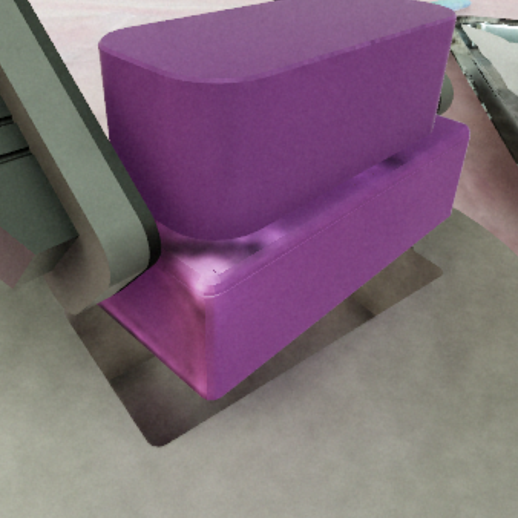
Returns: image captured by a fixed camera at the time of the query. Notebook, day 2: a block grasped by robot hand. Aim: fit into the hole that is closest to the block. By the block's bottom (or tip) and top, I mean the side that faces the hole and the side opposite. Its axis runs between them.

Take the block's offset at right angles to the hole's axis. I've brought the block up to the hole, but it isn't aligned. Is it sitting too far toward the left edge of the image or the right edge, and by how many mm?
The right edge, 3 mm

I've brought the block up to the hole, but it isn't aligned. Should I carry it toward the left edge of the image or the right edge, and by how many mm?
The left edge, 3 mm

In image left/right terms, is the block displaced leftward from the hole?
No

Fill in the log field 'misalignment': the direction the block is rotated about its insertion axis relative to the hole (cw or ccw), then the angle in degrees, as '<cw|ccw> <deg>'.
ccw 8

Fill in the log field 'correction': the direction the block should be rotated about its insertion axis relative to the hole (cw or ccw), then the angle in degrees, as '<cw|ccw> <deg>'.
cw 8
